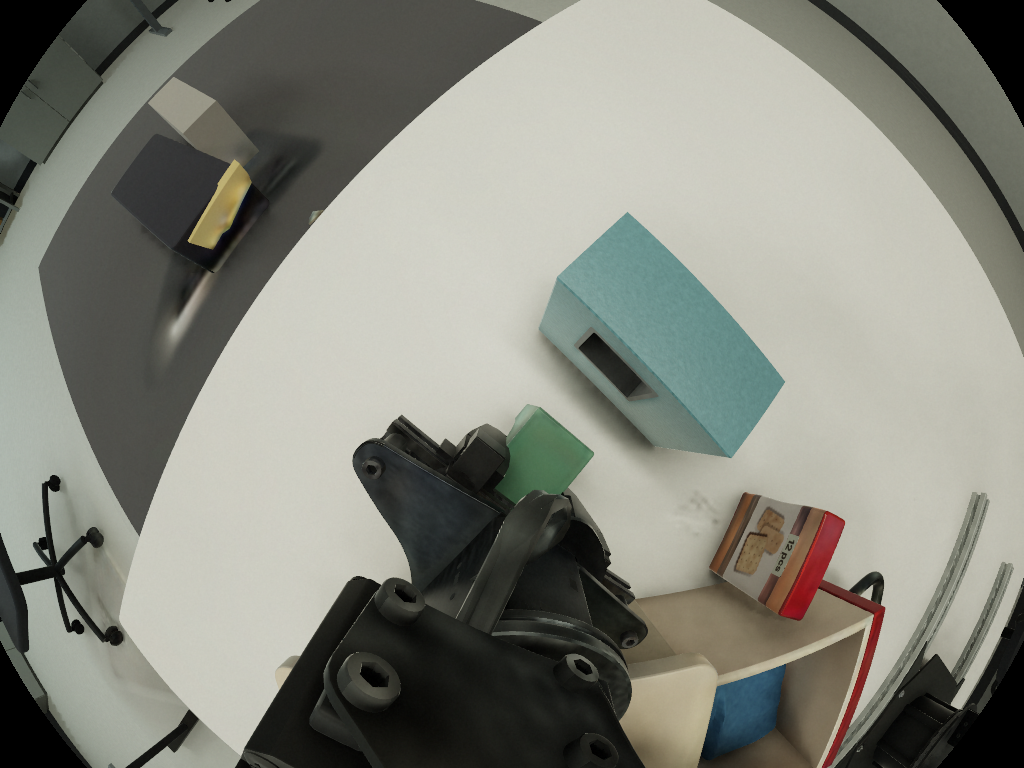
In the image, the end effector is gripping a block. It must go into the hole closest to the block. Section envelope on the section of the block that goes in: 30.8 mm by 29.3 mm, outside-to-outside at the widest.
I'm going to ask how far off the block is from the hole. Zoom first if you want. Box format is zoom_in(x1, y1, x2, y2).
zoom_in(450, 290, 700, 540)
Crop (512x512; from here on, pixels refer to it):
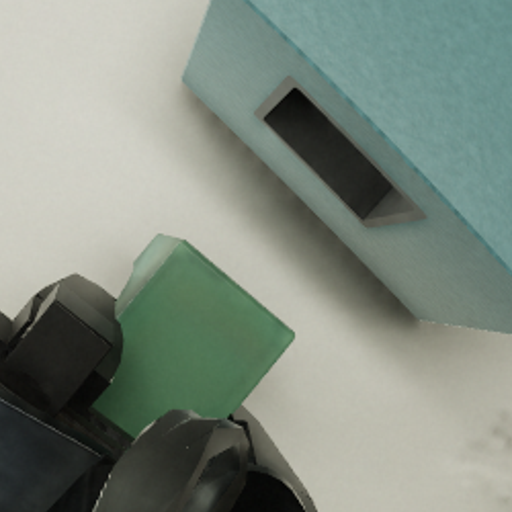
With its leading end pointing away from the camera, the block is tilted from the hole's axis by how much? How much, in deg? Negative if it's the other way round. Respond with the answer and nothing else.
-1
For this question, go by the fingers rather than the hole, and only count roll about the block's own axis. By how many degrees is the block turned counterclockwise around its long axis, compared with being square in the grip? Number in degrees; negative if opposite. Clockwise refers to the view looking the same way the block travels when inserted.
0
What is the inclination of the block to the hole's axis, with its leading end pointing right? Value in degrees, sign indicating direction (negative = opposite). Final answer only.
-5
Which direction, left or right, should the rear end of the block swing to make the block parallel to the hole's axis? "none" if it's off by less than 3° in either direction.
left
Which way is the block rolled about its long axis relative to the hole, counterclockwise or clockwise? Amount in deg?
clockwise, 7°
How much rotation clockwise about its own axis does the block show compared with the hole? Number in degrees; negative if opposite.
7
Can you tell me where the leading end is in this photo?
(224, 279)
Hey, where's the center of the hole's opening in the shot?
(332, 160)
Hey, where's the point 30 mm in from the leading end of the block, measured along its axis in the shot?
(129, 394)
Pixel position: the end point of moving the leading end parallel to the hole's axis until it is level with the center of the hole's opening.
(332, 166)
